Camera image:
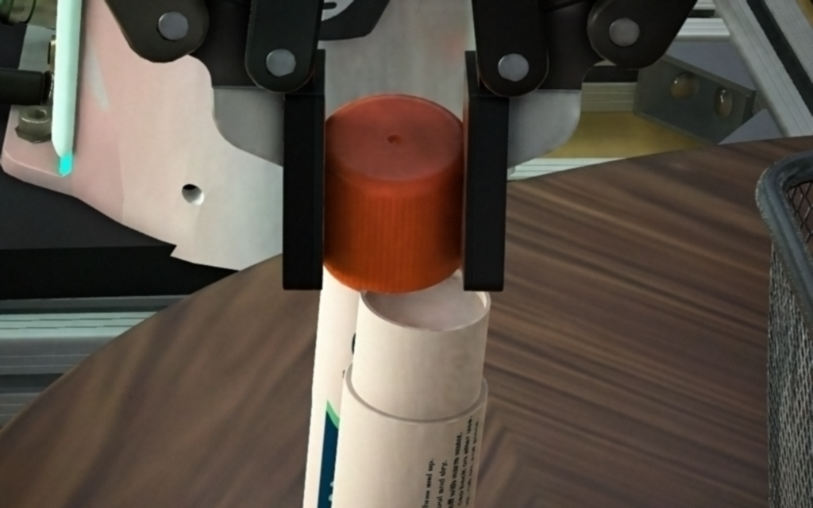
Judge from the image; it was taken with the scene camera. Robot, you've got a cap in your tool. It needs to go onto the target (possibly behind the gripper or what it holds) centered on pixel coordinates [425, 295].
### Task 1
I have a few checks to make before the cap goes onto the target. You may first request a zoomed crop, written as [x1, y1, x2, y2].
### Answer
[240, 50, 570, 380]
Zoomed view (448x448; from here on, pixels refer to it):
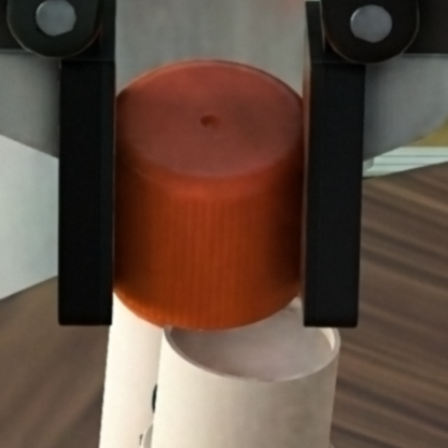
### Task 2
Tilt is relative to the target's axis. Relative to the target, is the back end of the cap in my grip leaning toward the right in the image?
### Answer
No
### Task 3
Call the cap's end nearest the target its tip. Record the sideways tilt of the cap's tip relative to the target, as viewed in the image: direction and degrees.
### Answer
Right, 3°
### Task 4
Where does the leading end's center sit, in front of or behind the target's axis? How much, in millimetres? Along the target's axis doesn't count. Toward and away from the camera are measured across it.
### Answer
0 mm
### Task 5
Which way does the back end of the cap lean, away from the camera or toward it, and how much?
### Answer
Toward the camera, 11 degrees.
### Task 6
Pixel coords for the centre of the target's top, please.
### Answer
(251, 332)
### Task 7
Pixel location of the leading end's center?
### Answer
(205, 261)
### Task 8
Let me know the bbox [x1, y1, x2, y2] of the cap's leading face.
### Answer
[101, 193, 308, 331]
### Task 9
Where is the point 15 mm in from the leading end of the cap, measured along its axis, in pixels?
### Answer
(208, 176)
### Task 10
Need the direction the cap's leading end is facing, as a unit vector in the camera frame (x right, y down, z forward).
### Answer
[-0.03, 0.74, 0.67]
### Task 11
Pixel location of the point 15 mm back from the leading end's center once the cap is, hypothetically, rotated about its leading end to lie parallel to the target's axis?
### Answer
(215, 163)
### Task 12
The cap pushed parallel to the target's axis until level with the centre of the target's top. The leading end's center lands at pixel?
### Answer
(198, 326)
